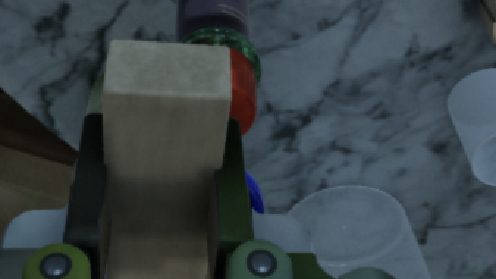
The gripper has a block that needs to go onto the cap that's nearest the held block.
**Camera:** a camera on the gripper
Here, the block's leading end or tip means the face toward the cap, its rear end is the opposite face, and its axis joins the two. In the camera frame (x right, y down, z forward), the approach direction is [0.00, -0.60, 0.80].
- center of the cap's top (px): (215, 115)
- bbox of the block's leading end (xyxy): [109, 36, 230, 241]
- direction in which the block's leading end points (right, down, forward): [-0.01, -0.67, 0.75]
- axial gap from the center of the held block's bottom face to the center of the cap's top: 22.2 mm
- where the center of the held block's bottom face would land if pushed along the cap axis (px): (167, 92)
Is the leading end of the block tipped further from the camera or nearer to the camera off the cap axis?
nearer
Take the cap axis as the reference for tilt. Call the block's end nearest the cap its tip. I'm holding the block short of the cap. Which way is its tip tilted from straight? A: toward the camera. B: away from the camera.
A
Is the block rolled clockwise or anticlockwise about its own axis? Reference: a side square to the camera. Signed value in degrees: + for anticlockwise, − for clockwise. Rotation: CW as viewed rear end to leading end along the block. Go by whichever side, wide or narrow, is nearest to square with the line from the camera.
-1
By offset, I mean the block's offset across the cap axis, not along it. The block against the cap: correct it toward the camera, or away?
away
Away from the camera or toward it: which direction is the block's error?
Toward the camera.
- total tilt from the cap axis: 5°
